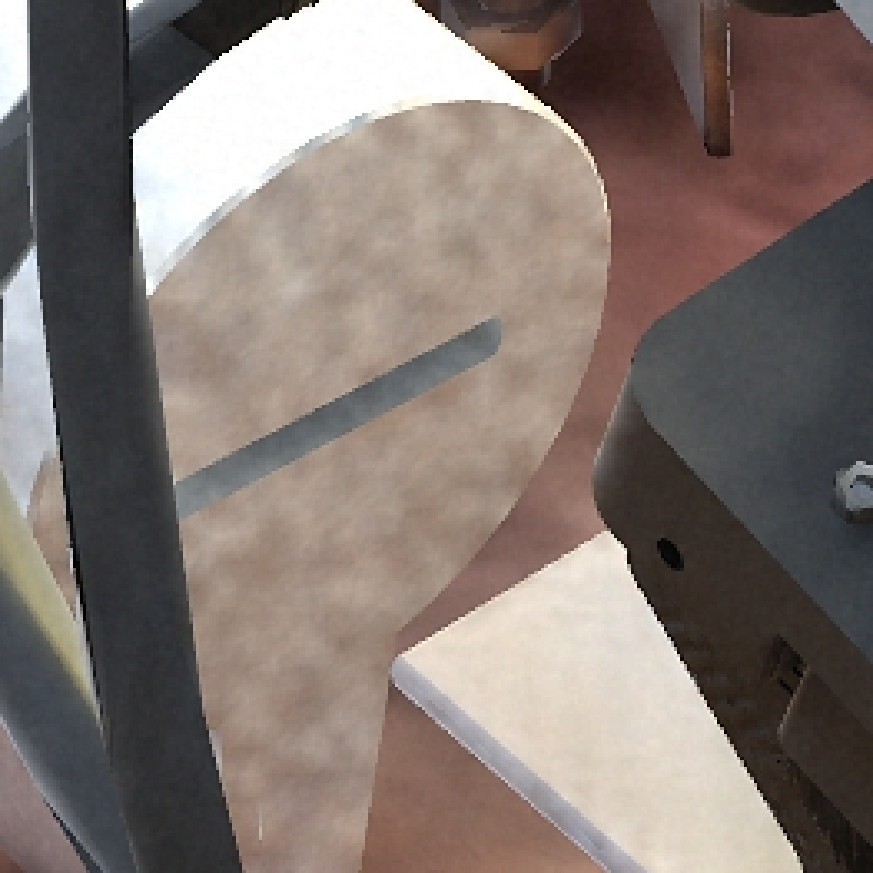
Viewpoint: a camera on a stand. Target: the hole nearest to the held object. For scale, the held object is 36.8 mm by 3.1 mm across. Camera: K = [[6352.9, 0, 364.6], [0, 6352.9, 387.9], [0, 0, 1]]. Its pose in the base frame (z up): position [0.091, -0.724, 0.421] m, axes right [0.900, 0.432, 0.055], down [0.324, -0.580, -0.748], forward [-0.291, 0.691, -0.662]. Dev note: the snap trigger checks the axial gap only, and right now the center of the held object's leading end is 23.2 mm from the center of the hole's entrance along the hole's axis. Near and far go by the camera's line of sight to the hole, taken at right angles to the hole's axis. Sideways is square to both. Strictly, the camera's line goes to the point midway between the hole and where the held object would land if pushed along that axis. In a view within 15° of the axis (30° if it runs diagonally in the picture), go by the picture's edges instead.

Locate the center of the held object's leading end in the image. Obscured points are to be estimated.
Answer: (561, 567)

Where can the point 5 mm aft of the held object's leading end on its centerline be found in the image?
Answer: (602, 600)

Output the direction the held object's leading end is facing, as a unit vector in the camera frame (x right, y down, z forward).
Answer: [-0.63, -0.53, 0.56]

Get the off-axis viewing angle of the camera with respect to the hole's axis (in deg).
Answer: 56

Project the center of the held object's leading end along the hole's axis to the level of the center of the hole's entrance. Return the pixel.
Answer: (378, 413)

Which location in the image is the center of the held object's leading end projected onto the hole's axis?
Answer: (510, 578)

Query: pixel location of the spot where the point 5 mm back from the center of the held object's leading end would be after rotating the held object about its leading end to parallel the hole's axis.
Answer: (602, 601)

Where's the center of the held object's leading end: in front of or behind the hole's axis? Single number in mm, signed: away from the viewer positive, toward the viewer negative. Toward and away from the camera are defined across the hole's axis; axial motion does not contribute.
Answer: 5.0

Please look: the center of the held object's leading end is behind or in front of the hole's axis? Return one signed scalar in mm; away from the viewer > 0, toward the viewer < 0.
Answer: 5.0

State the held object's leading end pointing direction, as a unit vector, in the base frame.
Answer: [-0.91, 0.42, -0.01]

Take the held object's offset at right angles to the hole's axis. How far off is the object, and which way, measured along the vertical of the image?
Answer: 3.4 mm toward the top

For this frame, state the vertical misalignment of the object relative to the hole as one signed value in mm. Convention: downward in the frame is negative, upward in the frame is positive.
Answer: +3.4 mm

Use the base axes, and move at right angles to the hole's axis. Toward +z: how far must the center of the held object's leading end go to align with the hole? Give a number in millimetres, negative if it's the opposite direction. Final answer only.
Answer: 1.9

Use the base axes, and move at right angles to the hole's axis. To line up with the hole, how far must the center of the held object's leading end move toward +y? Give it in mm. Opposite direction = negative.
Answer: -5.2

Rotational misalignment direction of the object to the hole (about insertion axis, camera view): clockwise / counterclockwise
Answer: counterclockwise

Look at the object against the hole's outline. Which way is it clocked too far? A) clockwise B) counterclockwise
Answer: B

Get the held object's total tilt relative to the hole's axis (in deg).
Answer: 1
